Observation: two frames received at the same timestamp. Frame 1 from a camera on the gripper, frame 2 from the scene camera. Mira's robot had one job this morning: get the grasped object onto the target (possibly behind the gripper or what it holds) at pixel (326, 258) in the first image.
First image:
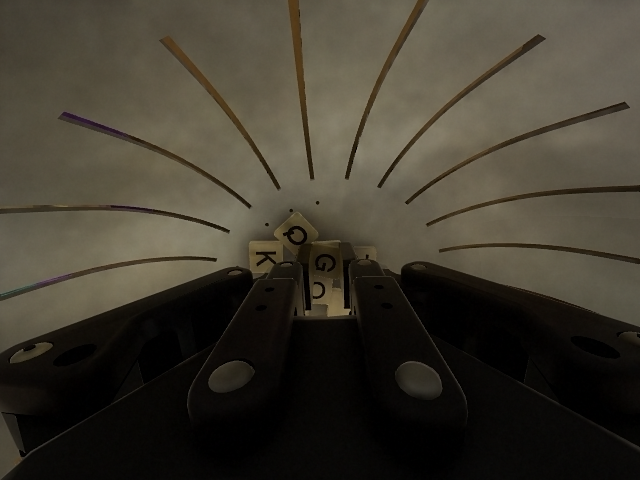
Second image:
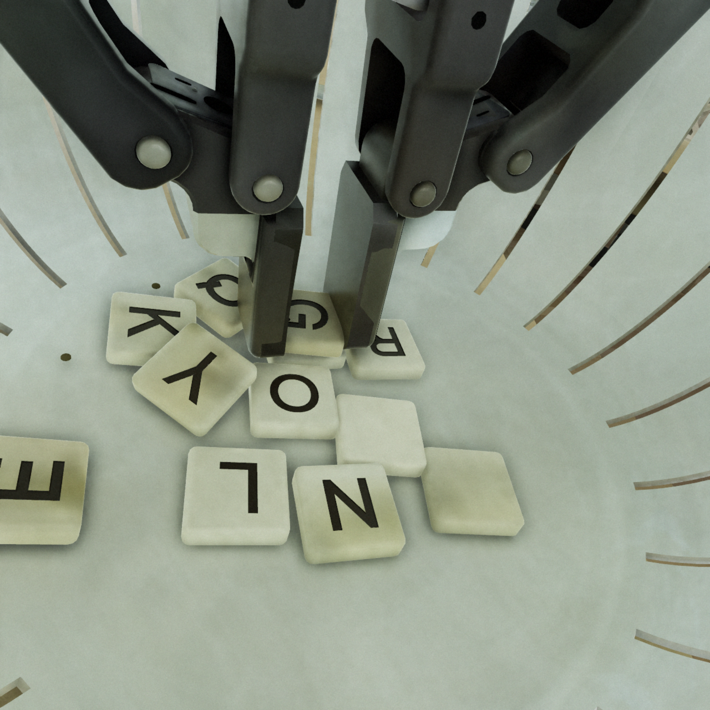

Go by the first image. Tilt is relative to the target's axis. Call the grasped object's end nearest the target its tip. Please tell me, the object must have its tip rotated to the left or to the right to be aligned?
To the left.
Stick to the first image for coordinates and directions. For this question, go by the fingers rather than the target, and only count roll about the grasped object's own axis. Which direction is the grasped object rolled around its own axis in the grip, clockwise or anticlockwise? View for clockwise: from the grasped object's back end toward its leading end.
Clockwise
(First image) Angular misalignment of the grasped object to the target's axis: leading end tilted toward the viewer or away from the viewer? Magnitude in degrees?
1.0° toward
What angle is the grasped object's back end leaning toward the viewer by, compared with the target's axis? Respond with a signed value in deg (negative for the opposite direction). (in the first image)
-1.0
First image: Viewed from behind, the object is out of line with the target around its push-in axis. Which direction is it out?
Clockwise
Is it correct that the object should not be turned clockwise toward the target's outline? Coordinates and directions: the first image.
Yes
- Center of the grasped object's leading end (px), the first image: [325, 259]
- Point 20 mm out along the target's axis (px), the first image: [329, 270]
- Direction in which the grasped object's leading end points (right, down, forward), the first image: [0.01, -0.27, 0.96]
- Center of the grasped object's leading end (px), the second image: [302, 328]
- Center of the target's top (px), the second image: [302, 331]
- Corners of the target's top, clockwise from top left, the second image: [256, 306], [327, 305], [349, 356], [273, 359]
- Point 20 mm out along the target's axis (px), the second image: [318, 264]
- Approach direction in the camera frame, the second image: [-0.24, 0.72, 0.65]
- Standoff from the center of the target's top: 1.3 mm
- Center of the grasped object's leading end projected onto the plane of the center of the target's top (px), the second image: [301, 332]
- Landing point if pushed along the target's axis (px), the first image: [325, 258]
